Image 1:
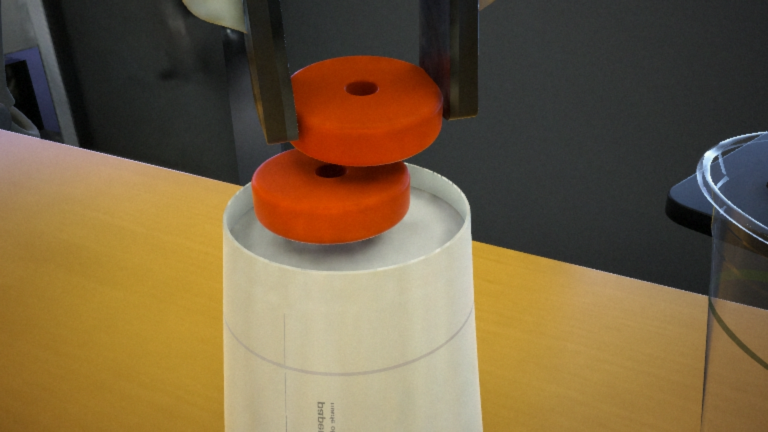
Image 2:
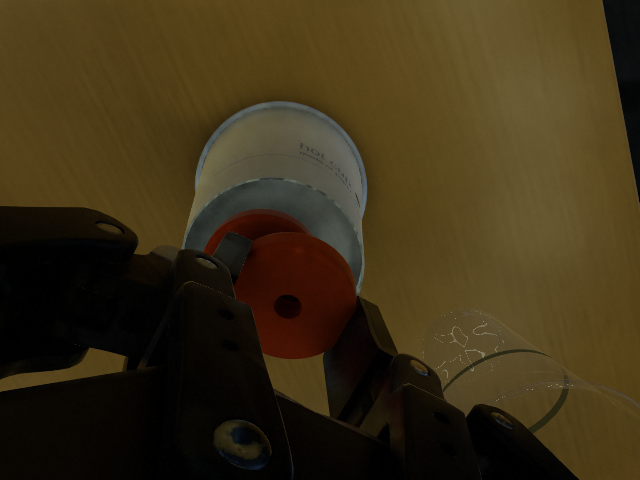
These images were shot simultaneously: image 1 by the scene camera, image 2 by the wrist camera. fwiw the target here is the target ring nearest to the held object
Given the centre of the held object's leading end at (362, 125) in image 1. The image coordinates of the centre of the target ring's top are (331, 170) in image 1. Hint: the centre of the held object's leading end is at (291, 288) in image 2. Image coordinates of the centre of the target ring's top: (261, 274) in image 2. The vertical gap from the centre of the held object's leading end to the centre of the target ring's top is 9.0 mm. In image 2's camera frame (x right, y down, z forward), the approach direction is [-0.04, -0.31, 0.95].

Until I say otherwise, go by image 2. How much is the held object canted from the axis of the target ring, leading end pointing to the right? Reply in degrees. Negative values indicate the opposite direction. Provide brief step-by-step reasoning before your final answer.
Leading end at (291, 288)
10 mm back along its center line: (287, 307)
If it were straight, that would be at (291, 303)
The difference has a component of 3.5 px to the left
At about 3.66 px/mm, that's 3.5 / 3.66 = 1.0 mm
Its tail end leans asin(1.0 / 10) = 6° that way, so its leading end points to the right
Answer: 6
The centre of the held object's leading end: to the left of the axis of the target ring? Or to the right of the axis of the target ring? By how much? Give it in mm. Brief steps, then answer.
Leading end at (291, 288), target ring at (261, 274)
Gap along the axis ≈ 9.0 mm
Pushed straight on, it lands at (292, 276)
Its miss has a component of 30.7 px to the right
Scale that way ≈ 3.28 px/mm
Offset = 30.7 / 3.28 = 9.4 mm
Answer: Right, 9.4 mm
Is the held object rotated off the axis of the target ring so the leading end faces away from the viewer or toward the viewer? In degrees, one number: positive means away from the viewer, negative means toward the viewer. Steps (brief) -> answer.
If it were straight, the held object would be seen about 23° from end-on
It's seen about 32° from end-on
Its tail end leans 32 - 23 = 9° away from the viewer, so its leading end points toward the viewer
Answer: -9
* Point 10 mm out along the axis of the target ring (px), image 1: (329, 130)
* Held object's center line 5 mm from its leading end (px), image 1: (361, 106)
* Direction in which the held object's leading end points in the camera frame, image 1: [0.00, 0.79, 0.62]
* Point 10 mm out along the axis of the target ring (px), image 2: (259, 288)
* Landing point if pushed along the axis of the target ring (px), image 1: (363, 160)
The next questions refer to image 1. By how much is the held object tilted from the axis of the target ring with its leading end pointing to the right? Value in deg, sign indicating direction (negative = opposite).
0
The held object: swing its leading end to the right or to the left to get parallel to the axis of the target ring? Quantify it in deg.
0°
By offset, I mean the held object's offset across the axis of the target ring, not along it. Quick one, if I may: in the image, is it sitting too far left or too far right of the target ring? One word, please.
right
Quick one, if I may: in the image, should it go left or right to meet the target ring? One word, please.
left
